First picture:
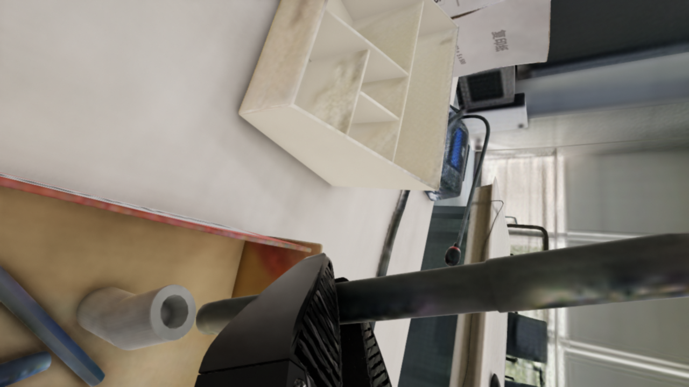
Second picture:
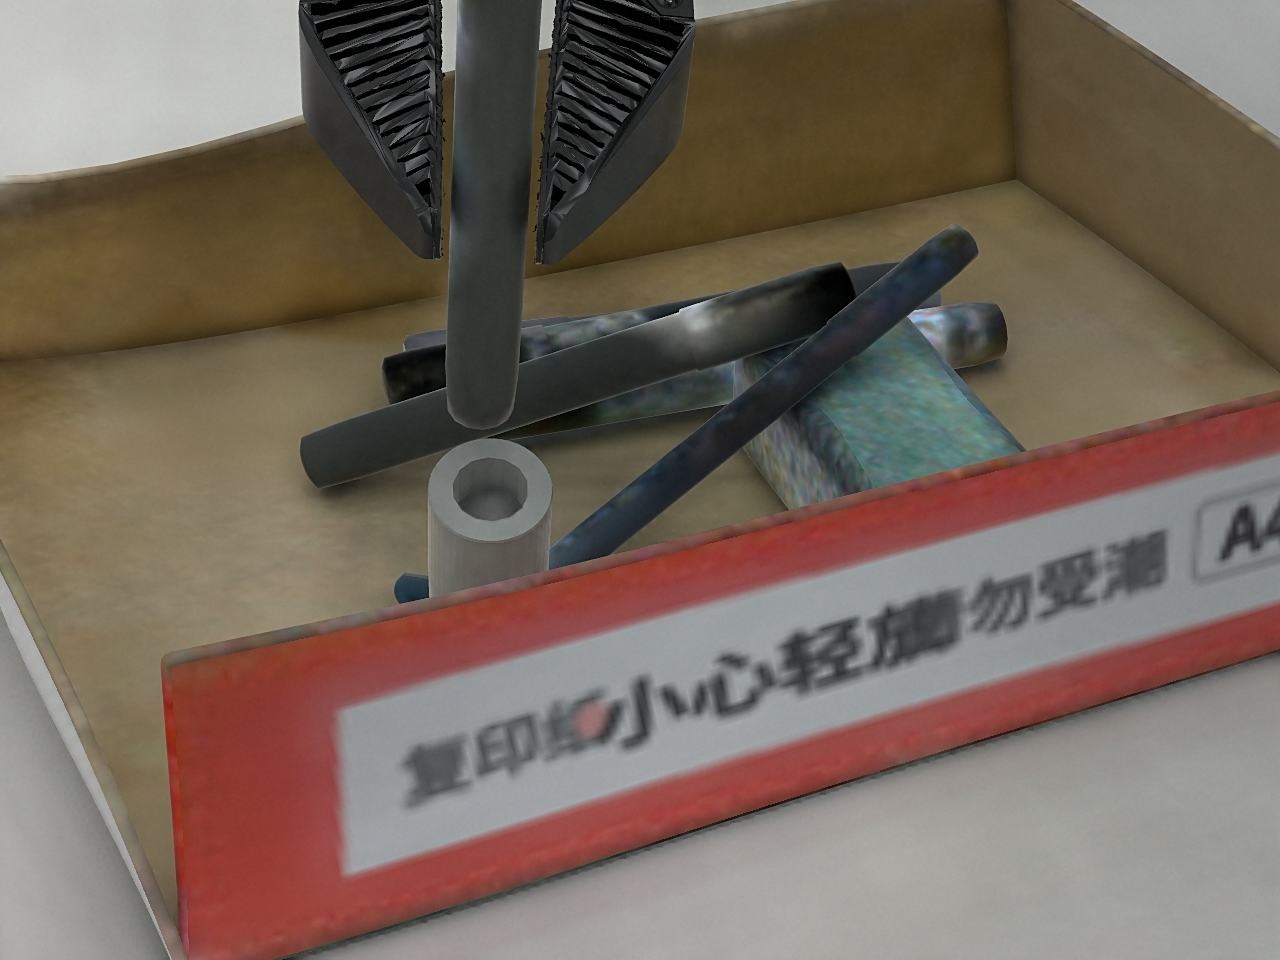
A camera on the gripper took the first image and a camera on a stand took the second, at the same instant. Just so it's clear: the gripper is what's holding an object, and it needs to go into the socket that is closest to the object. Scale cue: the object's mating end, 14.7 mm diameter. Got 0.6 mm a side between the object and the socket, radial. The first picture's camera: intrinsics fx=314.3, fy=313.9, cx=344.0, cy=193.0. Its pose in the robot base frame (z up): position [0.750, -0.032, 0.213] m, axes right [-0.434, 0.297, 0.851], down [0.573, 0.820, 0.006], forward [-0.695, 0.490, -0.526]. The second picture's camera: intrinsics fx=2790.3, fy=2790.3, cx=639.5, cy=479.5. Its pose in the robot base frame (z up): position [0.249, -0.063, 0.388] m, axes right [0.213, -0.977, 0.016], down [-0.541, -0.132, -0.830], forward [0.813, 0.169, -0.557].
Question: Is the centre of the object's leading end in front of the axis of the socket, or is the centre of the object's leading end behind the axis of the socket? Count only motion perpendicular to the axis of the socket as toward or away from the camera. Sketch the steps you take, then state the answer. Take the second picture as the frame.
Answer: The second picture: leading end at (479, 409), socket at (490, 489)
The first picture: leading end at (205, 318), socket at (174, 311)
Let g be the gap along the axis, d the offset away from the second picture's camera, and s the offset to the right in the second picture
s ≈ -2.6 mm
In the second picture it looks 16.0 mm out along the axis: 0.55 g + 0.83 d = 16.0
In the first picture it looks 11.7 mm out along the axis: 0.66 g - 0.44 d - 0.61 s = 11.7
Solving: g = 19.5 mm, d = 6.3 mm
Answer: Behind
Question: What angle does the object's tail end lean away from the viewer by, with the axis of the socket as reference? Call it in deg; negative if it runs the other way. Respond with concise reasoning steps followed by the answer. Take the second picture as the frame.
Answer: Leading end at (479, 409)
50 mm back along its center line: (488, 234)
If it were straight, that would be at (483, 256)
The difference has a component of 23.4 px away from the viewer
At about 4.17 px/mm, that's 23.4 / 4.17 = 5.6 mm
Its tail end leans asin(5.6 / 50) = 6° that way, so its leading end points toward the viewer
Answer: 6
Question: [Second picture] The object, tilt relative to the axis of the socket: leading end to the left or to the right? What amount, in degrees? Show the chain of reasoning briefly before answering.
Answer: Leading end at (479, 409)
50 mm back along its center line: (488, 234)
If it were straight, that would be at (483, 256)
The difference has a component of 4.3 px to the right
At about 5.31 px/mm, that's 4.3 / 5.31 = 0.8 mm
Its tail end leans asin(0.8 / 50) = 1° that way, so its leading end points to the left
Answer: Left, 1°
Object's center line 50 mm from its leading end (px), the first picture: (297, 308)
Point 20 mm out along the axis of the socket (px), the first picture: (207, 303)
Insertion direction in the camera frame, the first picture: [-0.91, 0.31, 0.30]
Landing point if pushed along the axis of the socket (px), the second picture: (478, 463)
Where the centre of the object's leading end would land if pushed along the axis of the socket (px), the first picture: (173, 326)
